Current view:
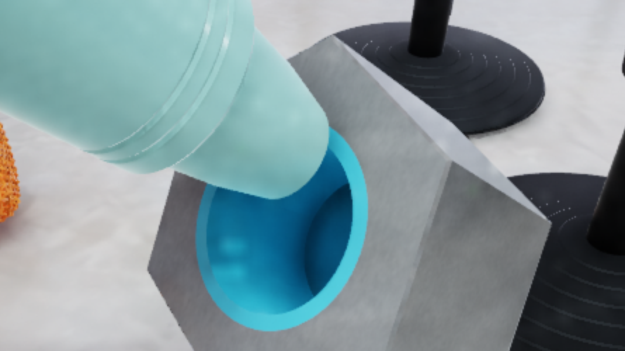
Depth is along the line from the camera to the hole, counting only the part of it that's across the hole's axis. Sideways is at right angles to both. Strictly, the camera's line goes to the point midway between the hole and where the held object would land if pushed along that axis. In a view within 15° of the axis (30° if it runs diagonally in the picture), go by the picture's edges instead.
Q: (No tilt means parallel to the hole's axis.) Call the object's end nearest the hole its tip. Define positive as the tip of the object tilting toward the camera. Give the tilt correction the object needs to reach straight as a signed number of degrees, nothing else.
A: -5
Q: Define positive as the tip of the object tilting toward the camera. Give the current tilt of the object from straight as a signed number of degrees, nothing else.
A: 5
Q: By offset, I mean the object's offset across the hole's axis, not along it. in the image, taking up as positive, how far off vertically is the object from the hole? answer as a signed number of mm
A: +12.0 mm
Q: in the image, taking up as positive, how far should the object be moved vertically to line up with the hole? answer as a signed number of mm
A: -12.0 mm
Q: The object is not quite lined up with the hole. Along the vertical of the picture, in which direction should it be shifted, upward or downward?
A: Downward
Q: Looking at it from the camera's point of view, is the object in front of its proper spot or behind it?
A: front
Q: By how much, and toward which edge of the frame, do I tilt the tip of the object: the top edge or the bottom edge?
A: 7° toward the top edge
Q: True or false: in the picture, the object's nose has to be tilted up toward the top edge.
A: True
